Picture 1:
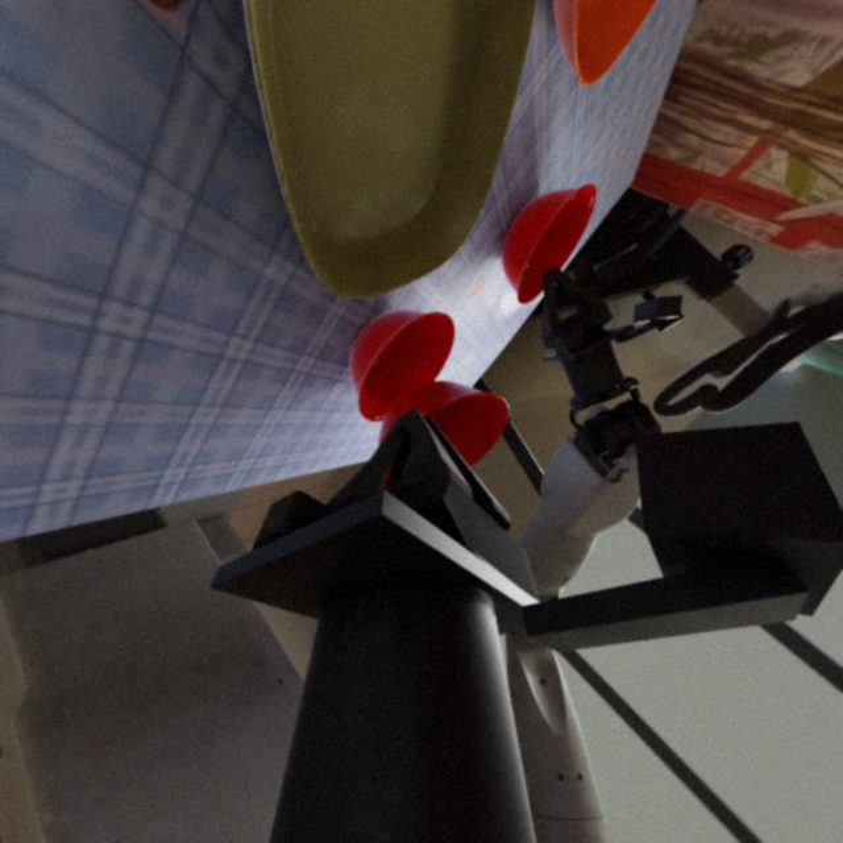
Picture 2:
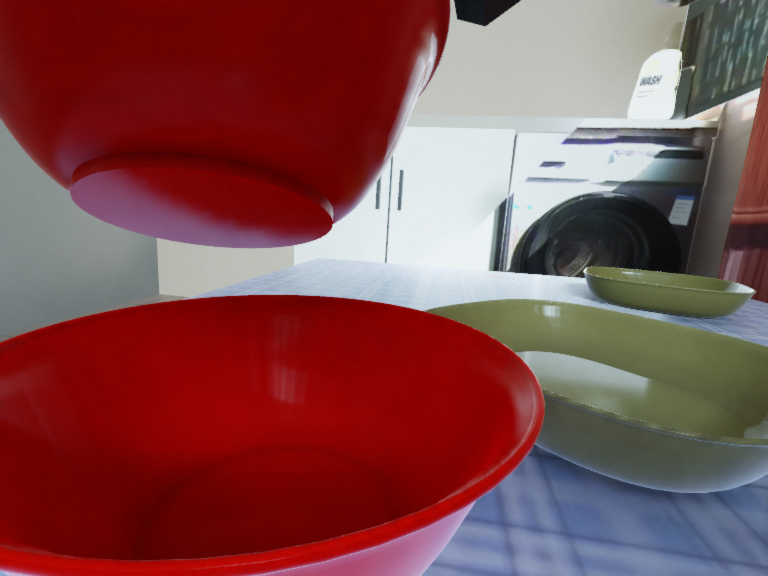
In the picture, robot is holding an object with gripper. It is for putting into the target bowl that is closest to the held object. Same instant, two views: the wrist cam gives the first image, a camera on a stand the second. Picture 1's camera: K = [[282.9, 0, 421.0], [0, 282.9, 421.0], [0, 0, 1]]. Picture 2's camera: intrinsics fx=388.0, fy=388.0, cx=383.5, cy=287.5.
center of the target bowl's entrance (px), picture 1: (410, 372)
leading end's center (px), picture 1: (416, 408)
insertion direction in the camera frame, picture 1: [-0.70, -0.64, 0.31]
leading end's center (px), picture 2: (217, 219)
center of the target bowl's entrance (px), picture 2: (277, 347)
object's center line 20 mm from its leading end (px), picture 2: (221, 140)
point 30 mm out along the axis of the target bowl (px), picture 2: (278, 211)
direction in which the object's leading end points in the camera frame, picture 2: [0.01, 0.99, -0.15]
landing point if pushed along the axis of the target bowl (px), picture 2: (219, 330)
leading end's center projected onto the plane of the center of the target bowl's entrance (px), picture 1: (395, 388)
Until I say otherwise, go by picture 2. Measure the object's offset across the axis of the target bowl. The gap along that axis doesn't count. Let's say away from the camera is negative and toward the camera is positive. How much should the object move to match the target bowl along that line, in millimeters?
+14.8 mm
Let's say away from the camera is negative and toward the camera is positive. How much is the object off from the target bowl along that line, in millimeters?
-14.8 mm
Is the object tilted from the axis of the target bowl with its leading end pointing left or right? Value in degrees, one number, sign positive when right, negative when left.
-3
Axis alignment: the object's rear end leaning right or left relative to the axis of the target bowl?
right
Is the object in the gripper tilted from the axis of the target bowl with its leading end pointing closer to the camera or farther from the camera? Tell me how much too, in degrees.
19° closer
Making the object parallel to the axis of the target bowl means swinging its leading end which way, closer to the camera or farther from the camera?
farther
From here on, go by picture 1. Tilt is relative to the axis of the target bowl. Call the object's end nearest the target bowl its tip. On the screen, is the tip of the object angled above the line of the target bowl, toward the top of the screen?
Yes
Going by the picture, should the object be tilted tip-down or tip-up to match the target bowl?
tip-down
